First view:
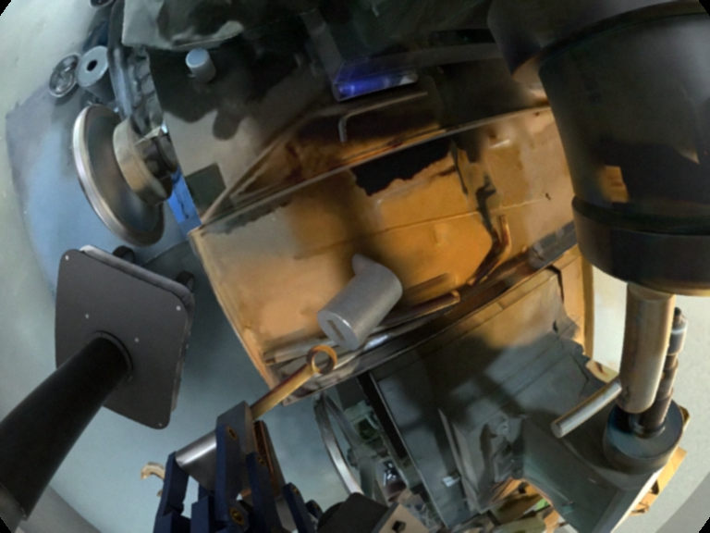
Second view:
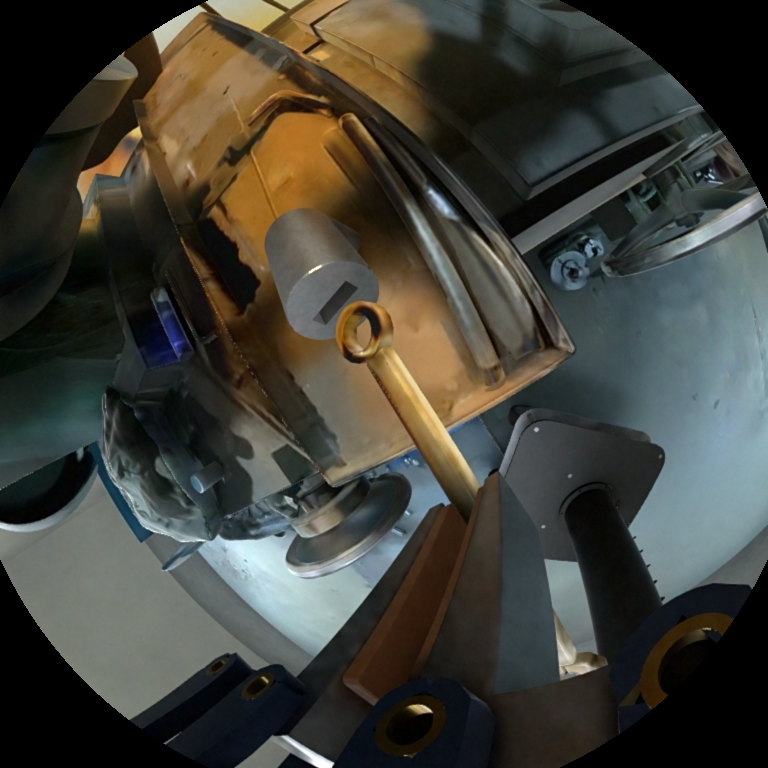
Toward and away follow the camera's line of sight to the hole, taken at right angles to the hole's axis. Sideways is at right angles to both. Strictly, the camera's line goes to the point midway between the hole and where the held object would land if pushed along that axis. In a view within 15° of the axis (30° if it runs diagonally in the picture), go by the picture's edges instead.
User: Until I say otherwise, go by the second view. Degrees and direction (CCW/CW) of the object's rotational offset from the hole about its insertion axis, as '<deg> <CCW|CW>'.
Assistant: 12 CCW
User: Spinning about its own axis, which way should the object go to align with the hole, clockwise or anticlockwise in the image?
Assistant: It should go clockwise.
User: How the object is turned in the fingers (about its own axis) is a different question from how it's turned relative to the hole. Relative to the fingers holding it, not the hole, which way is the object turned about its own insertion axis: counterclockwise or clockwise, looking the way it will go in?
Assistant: Counterclockwise
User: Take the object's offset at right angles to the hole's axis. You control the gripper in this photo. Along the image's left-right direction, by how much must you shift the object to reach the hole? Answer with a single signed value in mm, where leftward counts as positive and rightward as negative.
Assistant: +3.1 mm
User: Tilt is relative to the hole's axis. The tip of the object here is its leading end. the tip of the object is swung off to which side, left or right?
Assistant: left
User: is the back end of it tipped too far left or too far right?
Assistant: right
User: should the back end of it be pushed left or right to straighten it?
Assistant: left
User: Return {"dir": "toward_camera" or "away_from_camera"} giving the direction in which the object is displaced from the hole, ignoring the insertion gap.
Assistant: {"dir": "toward_camera"}
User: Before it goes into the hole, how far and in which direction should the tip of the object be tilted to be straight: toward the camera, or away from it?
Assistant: 11° away from the camera
